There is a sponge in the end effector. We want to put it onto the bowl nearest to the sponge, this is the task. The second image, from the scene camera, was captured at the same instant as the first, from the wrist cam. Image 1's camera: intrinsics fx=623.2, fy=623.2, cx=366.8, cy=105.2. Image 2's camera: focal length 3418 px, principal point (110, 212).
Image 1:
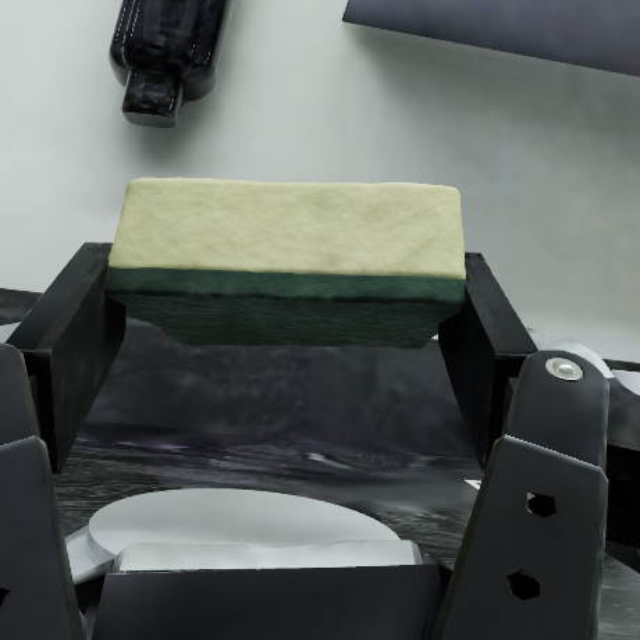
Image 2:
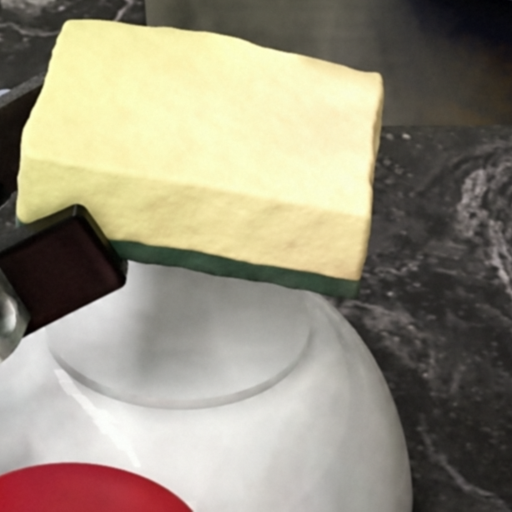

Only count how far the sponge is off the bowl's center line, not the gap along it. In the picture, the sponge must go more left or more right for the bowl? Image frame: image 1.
More left
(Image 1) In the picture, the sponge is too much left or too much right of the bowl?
Too much right
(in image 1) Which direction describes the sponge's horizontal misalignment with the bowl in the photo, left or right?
Right
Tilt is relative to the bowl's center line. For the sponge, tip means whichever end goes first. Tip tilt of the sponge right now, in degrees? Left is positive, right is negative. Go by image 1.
-4°
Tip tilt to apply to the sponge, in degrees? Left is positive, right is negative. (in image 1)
+4°
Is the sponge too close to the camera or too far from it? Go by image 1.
Too far
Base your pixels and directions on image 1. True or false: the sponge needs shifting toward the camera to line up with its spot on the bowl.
True
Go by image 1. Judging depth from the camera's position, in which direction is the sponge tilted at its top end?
Away from the camera's position
